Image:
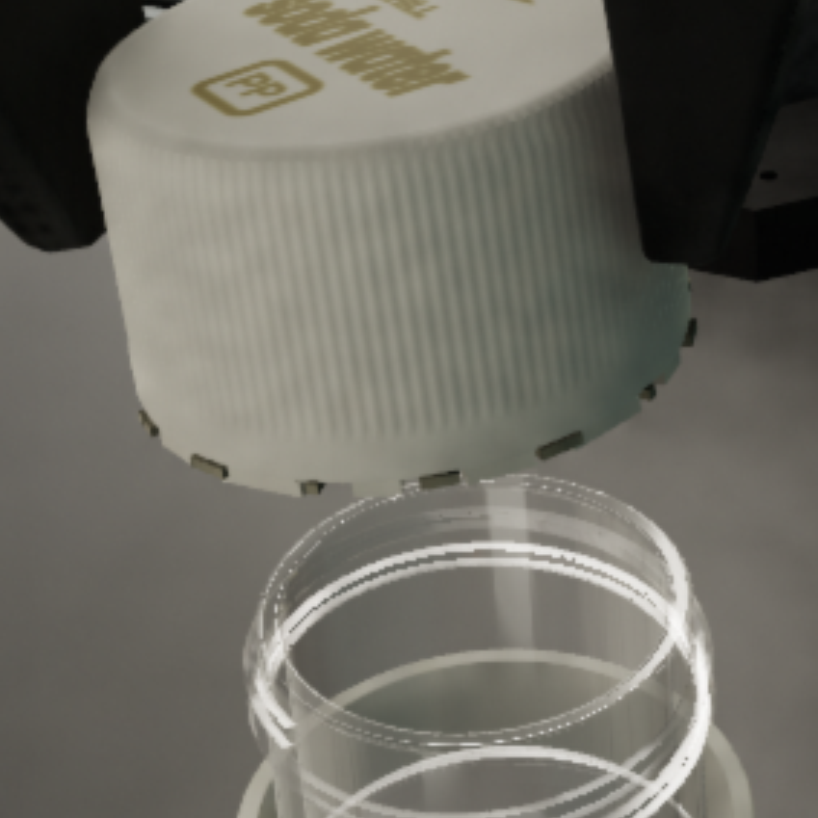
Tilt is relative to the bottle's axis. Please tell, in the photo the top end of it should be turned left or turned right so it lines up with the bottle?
right
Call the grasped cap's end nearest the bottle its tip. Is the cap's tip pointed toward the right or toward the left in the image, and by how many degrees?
Toward the right, 3°
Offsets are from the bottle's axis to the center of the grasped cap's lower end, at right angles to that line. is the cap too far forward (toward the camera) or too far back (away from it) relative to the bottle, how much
too far back, 3 mm
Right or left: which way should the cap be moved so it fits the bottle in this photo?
right
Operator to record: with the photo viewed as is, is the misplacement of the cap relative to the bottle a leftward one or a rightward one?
Leftward
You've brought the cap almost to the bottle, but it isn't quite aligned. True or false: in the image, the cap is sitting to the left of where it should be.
True
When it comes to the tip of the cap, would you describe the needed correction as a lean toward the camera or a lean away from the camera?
Away
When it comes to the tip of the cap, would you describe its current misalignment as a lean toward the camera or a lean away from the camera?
Toward
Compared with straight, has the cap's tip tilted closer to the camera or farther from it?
Closer to the camera.
